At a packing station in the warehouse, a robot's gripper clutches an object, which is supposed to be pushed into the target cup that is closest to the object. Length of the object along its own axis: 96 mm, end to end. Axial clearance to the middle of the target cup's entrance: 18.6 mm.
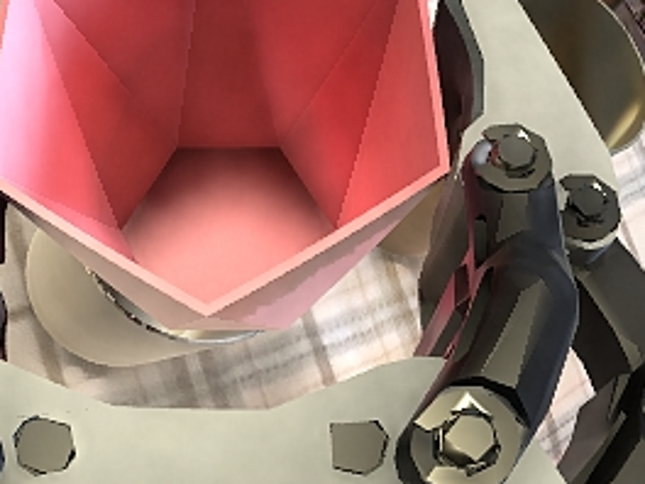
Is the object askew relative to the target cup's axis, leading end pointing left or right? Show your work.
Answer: Leading end at [227, 236]
50 mm back along its center line: [221, 167]
If it were straight, that would be at [325, 173]
The difference has a component of 95.6 px left
At about 4.74 px/mm, that's 95.6 / 4.74 = 20.2 mm
Its tail end leans asin(20.2 / 50) = 24° that way, so its leading end points right
=> right
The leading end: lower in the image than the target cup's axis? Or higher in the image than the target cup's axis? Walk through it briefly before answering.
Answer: Leading end at [227, 236], target cup at [203, 212]
Gap along the axis ≈ 18.6 mm
Pushed straight in, it lands at [201, 252]
Its miss has a component of 39.7 px down in the image
Scale that way ≈ 3.53 px/mm
Offset = 39.7 / 3.53 = 11.2 mm
=> lower
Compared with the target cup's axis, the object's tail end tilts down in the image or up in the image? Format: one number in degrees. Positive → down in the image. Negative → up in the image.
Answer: -1
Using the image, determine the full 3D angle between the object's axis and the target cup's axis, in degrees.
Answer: 24
